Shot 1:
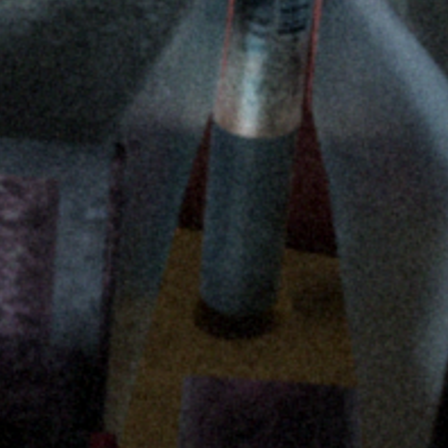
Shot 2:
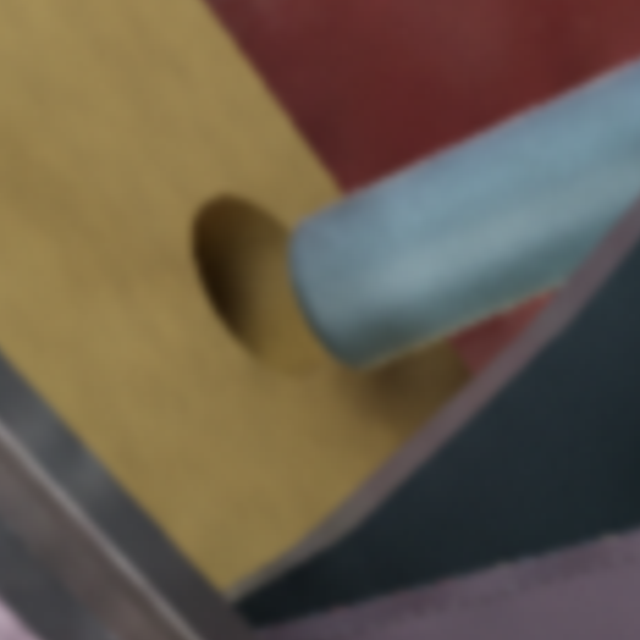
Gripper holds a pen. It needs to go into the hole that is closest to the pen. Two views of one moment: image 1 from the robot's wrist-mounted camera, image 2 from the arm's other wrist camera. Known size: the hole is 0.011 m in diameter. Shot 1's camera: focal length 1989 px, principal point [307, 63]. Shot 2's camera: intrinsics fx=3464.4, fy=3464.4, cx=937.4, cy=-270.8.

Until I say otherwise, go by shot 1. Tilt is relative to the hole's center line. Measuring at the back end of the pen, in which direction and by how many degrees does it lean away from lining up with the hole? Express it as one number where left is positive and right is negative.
-11°

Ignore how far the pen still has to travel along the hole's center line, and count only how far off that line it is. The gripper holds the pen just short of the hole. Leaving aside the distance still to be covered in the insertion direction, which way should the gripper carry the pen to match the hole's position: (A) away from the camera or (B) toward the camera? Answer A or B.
A
